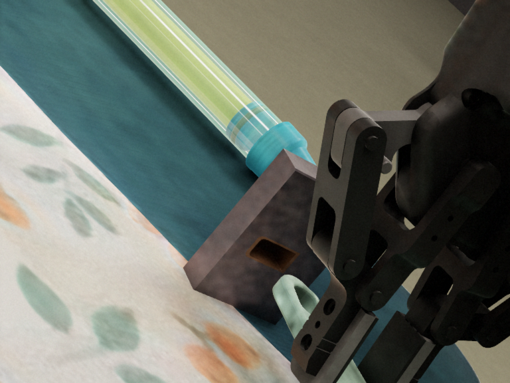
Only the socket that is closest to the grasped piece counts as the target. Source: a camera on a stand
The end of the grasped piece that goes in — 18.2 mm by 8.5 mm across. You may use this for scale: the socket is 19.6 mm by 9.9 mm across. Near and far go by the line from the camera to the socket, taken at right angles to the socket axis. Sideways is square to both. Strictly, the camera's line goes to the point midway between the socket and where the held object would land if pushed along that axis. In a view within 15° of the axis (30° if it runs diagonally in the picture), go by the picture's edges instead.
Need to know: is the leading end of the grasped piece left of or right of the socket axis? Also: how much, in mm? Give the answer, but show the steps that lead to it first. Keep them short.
Leading end at x=286, y=282, socket at x=272, y=254
Gap along the axis ≈ 17.9 mm
Pushed straight in, it lands at x=272, y=255
Its miss has a component of 0.4 px left
Scale that way ≈ 2.41 px/mm
Offset = 0.4 / 2.41 = 0.2 mm
So: 0.2 mm left

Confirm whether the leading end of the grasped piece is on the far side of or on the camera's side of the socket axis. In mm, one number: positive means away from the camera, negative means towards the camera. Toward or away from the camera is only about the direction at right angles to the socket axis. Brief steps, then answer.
Leading end at x=286, y=282, socket at x=272, y=254
Gap along the axis ≈ 17.9 mm
Pushed straight in, it lands at x=272, y=255
Its miss has a component of 0.7 px away from the camera
Scale that way ≈ 1.73 px/mm
Offset = 0.7 / 1.73 = 0.4 mm
So: 0.4

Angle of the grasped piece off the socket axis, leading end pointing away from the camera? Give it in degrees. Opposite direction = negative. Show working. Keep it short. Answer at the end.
If it were straight, the grasped piece would be seen about 45° from end-on
It's seen about 43° from end-on
Its tail end leans 45 - 43 = 2° towards the camera, so its leading end points away from the camera
So: 2

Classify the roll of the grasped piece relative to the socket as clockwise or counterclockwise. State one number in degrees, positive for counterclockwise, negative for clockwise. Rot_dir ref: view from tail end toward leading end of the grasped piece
1

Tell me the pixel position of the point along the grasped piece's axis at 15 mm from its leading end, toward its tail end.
x=299, y=304

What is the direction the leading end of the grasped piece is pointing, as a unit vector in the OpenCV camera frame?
[-0.31, -0.55, 0.77]

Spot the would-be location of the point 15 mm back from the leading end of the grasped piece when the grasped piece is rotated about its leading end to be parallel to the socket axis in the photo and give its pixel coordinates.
x=299, y=305
